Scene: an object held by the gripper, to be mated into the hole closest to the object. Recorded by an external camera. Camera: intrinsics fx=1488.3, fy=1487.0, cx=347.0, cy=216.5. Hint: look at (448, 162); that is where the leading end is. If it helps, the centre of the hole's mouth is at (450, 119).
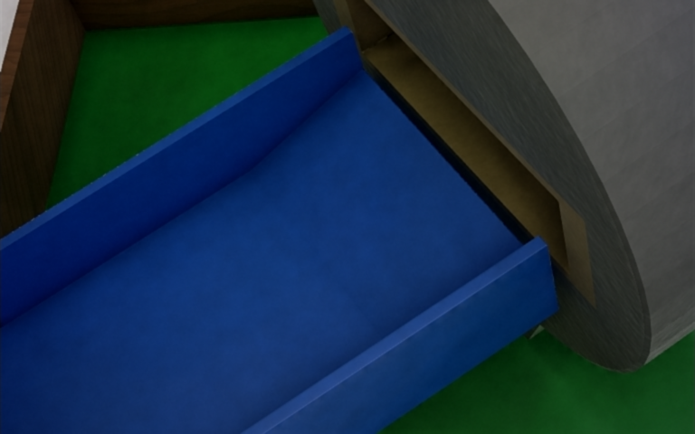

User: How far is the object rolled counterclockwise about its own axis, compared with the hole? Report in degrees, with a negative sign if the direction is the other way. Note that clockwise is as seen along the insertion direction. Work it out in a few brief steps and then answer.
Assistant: Across its leading end, its midline runs from (356, 60) to (554, 278)
Matched to the hole, that would run from (356, 58) to (554, 280)
So it's rolled about 1° counterclockwise
=> 1

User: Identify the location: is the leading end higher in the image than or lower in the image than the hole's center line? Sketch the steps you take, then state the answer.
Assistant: Leading end at (448, 162), hole at (450, 119)
Gap along the axis ≈ 3.2 mm
Pushed straight in, it lands at (460, 154)
Its miss has a component of 35.1 px down in the image
Scale that way ≈ 4.57 px/mm
Offset = 35.1 / 4.57 = 7.7 mm
=> lower

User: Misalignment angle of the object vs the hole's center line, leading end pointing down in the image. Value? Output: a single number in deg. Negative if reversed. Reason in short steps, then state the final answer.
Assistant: Leading end at (448, 162)
50 mm back along its center line: (259, 284)
If it were straight, that would be at (261, 287)
The difference has a component of 3.7 px up in the image
At about 4.62 px/mm, that's 3.7 / 4.62 = 0.8 mm
Its tail end leans asin(0.8 / 50) = 1° that way, so its leading end points down in the image
=> 1

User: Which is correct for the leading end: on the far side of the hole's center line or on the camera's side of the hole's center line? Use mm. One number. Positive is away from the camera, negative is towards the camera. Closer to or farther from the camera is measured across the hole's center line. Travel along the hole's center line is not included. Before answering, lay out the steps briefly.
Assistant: Leading end at (448, 162), hole at (450, 119)
Gap along the axis ≈ 3.2 mm
Pushed straight in, it lands at (460, 154)
Its miss has a component of 10.8 px away from the camera
Scale that way ≈ 1.13 px/mm
Offset = 10.8 / 1.13 = 9.6 mm
=> 9.6
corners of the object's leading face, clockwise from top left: (345, 24), (548, 244), (559, 310), (367, 94)
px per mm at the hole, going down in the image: 4.6
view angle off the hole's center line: 76°
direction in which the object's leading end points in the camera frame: [0.83, -0.54, 0.16]
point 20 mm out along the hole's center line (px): (374, 169)
